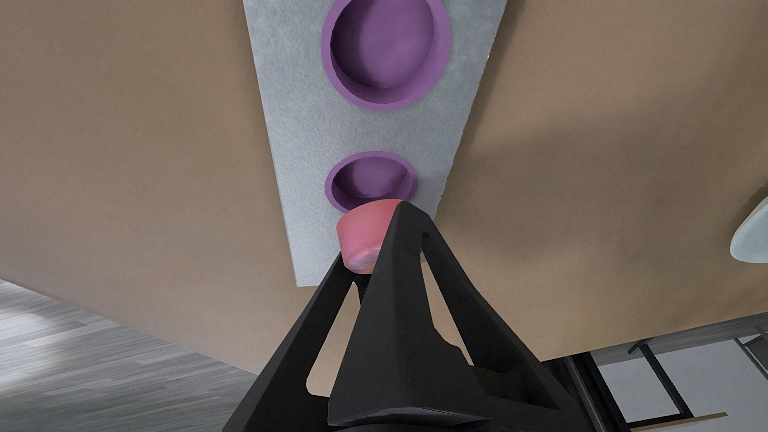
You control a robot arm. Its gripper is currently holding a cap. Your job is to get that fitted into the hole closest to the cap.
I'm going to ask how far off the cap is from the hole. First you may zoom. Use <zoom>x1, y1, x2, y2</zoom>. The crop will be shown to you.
<zoom>290, 140, 430, 280</zoom>
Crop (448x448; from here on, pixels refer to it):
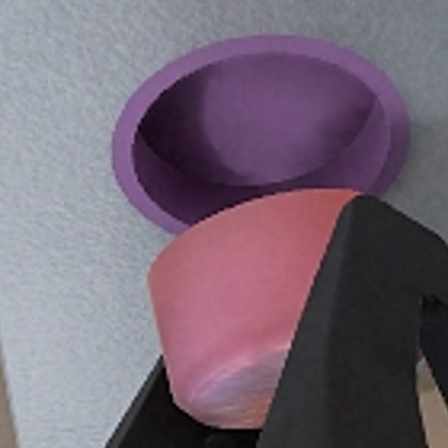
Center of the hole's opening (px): [262, 153]
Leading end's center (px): [273, 258]
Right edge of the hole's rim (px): [390, 134]
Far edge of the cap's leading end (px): [277, 309]
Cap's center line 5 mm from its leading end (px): [283, 292]
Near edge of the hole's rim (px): [248, 51]
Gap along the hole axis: 11.9 mm
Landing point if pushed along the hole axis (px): [263, 191]
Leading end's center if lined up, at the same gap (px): [272, 220]
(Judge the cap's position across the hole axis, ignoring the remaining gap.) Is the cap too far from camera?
Yes
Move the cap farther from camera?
No
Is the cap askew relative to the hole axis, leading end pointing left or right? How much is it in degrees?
8 deg left
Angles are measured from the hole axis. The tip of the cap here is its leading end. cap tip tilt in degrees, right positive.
-8
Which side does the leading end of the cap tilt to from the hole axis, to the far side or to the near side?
Near side
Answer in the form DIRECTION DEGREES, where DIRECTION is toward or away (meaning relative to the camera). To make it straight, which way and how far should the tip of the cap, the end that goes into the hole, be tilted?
away 14
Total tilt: 15 deg
